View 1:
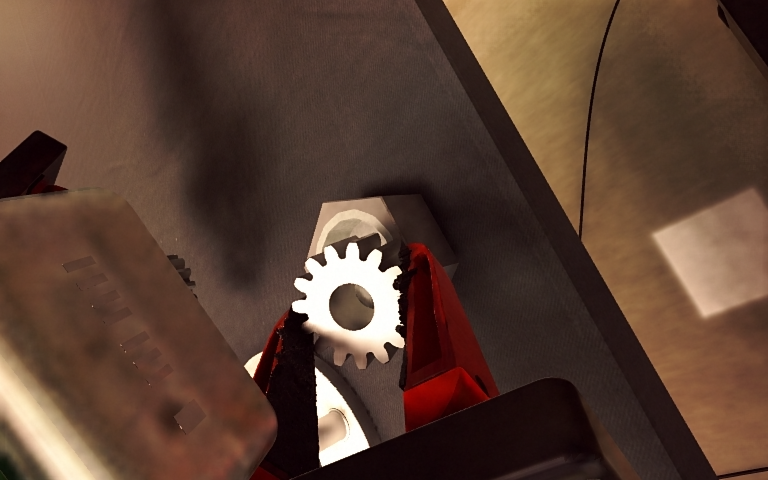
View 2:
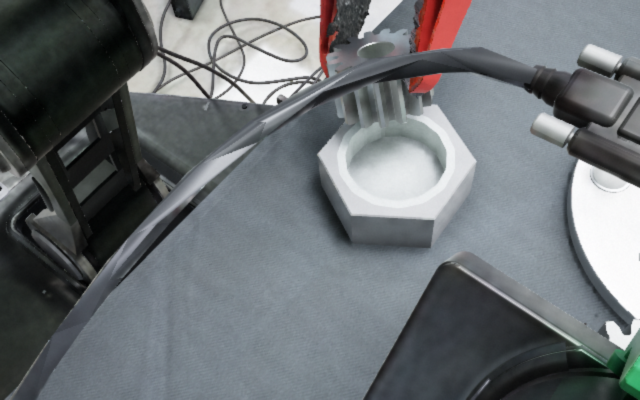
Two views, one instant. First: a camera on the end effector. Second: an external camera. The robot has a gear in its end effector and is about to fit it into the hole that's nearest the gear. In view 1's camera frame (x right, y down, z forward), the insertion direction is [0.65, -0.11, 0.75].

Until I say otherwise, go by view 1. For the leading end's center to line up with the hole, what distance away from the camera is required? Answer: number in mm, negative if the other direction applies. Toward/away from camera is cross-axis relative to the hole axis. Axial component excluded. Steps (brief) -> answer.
View 1: leading end at [374, 288], hole at [355, 269]
View 2: leading end at [384, 103], hole at [395, 156]
Let g be the gap along the axis, d the offset away from view 1's camera, and s the offset downward in view 1
s ≈ 9.0 mm
In view 1 it looks -5.3 mm out along the axis: 0.71 g + 0.7 d - 0.02 s = -5.3
In view 2 it looks 22.8 mm out along the axis: 0.56 g - 0.62 d + 0.55 s = 22.8
Solving: g = 11.2 mm, d = -18.7 mm
Final answer: 18.7
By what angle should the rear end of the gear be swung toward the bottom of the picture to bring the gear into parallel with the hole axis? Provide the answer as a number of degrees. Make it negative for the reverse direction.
-7
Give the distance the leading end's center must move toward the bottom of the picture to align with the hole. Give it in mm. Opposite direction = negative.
-9.0
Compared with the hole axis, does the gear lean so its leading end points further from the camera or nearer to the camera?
Further
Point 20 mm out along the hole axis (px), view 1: [319, 277]
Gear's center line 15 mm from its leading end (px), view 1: [361, 299]
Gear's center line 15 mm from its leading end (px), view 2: [379, 72]
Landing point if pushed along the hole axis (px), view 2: [384, 119]
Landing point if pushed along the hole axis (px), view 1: [393, 283]
